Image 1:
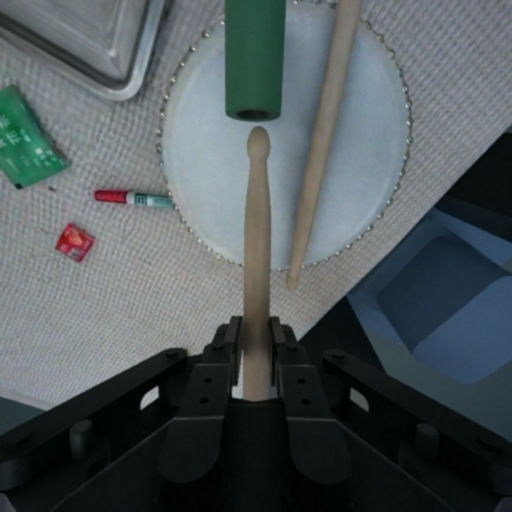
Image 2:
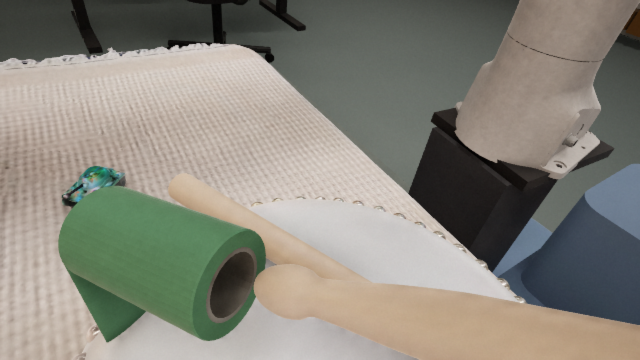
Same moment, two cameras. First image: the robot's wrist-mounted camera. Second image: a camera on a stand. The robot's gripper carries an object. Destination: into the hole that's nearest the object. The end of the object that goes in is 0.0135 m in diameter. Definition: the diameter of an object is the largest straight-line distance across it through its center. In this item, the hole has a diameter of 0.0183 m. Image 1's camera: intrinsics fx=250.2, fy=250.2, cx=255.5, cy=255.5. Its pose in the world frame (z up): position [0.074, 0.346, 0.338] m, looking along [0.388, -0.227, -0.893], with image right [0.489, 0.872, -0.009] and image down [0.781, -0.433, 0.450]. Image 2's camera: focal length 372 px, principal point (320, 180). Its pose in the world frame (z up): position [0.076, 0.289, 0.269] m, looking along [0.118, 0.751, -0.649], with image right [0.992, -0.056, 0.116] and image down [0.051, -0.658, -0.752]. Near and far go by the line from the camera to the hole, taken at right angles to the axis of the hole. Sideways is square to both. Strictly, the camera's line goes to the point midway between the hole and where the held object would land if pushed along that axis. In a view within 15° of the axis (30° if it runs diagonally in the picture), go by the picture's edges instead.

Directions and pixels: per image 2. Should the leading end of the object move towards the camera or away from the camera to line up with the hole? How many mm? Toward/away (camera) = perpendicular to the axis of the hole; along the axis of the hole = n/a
Towards, 1.7 mm
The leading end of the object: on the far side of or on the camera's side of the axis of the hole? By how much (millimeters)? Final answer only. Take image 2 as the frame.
Far side, 1.7 mm
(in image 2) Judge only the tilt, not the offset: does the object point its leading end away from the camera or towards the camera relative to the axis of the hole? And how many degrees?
Away, 10°
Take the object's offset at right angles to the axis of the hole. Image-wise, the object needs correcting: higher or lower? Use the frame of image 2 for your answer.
Lower
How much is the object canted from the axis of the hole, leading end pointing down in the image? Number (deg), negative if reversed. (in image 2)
7
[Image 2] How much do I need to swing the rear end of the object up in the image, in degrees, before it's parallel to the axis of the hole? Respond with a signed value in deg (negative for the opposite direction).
-7
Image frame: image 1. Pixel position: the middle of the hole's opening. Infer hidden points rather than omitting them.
(253, 115)
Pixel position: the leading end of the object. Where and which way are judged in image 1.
(258, 127)
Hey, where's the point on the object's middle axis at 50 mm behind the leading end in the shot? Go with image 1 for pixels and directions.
(257, 217)
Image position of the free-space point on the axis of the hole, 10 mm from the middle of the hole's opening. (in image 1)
(252, 134)
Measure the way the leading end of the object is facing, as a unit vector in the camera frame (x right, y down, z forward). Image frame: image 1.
[0.01, -1.00, -0.06]
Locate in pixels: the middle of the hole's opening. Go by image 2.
(233, 284)
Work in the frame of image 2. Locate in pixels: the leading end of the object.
(259, 283)
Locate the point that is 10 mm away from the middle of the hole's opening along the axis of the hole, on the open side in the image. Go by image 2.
(264, 297)
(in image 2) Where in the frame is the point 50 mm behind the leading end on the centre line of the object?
(451, 329)
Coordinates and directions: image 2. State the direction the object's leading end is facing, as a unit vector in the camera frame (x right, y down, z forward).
[-0.86, -0.05, 0.50]
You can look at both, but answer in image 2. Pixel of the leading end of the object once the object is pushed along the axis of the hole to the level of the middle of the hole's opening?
(241, 276)
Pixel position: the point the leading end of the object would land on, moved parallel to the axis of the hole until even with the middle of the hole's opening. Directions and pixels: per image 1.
(259, 115)
